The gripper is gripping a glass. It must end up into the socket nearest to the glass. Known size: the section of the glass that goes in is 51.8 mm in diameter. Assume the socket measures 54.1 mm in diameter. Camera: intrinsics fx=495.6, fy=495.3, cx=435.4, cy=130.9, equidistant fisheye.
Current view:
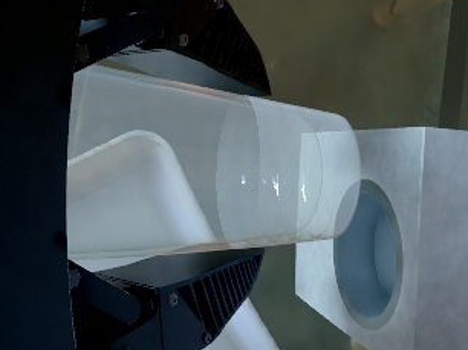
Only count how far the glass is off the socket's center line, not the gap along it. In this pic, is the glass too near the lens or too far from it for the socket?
Too near
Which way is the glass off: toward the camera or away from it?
Toward the camera, 7.6 mm.
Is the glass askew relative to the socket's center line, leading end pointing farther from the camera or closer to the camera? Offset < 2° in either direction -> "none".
farther
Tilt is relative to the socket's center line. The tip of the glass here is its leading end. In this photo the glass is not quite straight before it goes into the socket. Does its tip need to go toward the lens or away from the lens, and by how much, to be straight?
Toward the lens, 4°
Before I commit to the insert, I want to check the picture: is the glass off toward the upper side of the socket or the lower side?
It's off toward the upper side in the picture.
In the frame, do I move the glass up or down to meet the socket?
down
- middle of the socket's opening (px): (363, 255)
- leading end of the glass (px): (331, 176)
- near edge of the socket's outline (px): (396, 259)
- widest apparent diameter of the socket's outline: 127 px
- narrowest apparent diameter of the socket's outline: 59 px
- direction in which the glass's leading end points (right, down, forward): [0.77, 0.08, 0.63]
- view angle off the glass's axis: 63°
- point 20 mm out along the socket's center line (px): (318, 256)
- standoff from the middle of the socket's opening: 17.6 mm
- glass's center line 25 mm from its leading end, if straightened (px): (270, 173)
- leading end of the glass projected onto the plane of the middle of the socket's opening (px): (370, 178)
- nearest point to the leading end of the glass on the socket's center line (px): (324, 256)
